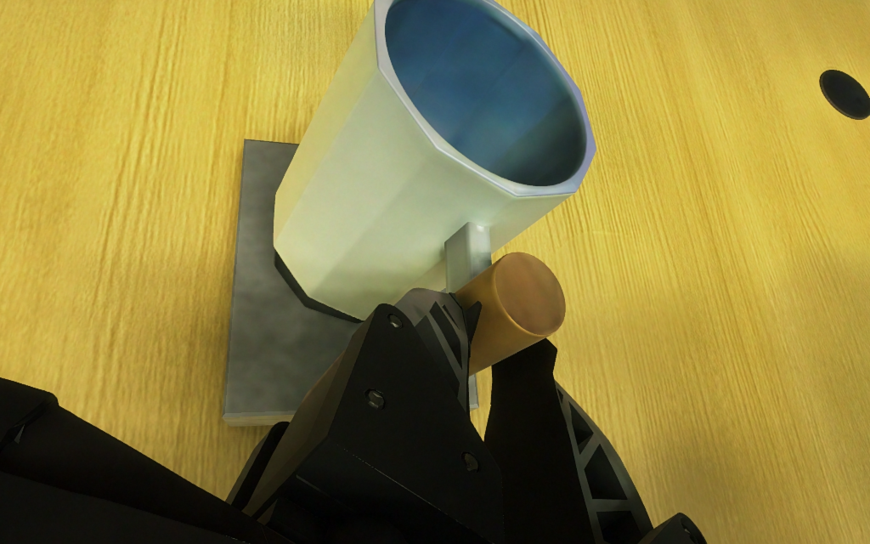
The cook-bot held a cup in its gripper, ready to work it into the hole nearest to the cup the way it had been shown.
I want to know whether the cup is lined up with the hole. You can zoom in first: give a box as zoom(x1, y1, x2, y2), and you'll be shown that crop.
zoom(90, 0, 570, 480)
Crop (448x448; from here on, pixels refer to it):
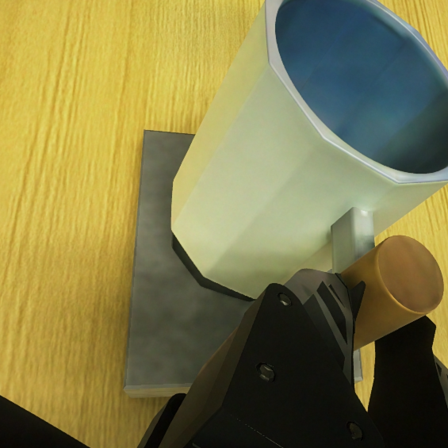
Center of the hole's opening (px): [248, 228]
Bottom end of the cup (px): [252, 221]
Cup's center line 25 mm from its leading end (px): [274, 195]
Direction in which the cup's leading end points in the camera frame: [-0.51, 0.41, 0.76]
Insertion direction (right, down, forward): [-0.25, 0.37, 0.89]
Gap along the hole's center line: 0.0370 m
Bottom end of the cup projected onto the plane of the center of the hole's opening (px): [243, 250]
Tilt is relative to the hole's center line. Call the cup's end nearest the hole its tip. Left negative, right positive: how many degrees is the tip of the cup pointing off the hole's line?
-15°
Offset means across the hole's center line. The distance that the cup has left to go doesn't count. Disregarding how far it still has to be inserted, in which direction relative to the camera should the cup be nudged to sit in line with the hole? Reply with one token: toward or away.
away
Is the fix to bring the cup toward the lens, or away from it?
Away from the lens, 13.7 mm.
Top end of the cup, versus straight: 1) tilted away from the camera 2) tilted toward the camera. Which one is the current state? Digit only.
1
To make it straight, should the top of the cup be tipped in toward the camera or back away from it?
It should be tipped 8 degrees in toward the camera.
